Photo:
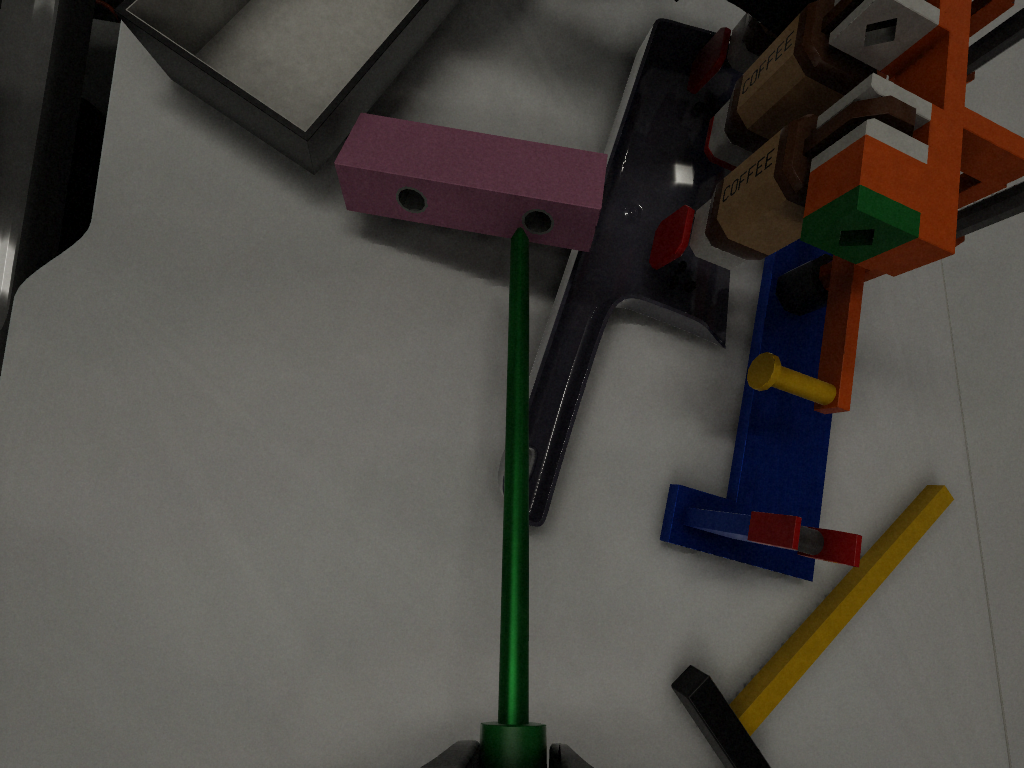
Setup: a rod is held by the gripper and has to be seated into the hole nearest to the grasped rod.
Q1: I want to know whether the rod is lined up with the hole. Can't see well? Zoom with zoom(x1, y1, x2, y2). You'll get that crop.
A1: zoom(470, 180, 580, 290)
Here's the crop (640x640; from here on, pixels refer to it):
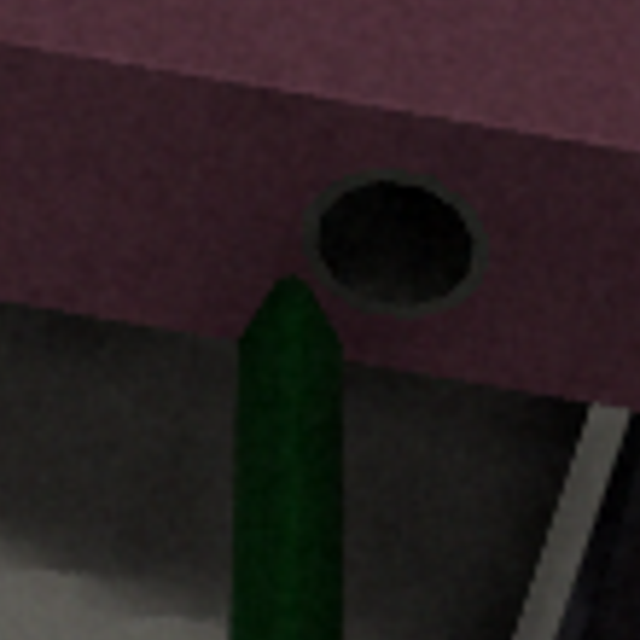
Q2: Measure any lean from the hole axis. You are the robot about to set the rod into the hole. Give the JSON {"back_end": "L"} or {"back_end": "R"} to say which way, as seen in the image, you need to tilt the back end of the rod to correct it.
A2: {"back_end": "L"}
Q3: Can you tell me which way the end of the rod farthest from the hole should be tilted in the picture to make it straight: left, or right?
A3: Left
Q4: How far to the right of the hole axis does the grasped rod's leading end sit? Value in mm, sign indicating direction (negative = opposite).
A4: -8
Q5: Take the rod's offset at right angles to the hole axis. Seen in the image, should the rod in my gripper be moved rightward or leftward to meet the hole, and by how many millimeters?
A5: Rightward, 8 mm
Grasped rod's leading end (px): x=290, y=287
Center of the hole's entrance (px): x=394, y=245
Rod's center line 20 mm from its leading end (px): x=288, y=460
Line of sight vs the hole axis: 42°
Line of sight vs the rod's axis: 43°
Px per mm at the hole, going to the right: 11.6
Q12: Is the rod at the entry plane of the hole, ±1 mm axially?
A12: No
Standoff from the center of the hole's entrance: 7 mm
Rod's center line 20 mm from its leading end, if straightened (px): x=251, y=457
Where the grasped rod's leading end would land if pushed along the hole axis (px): x=303, y=233
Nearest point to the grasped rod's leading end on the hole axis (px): x=383, y=300
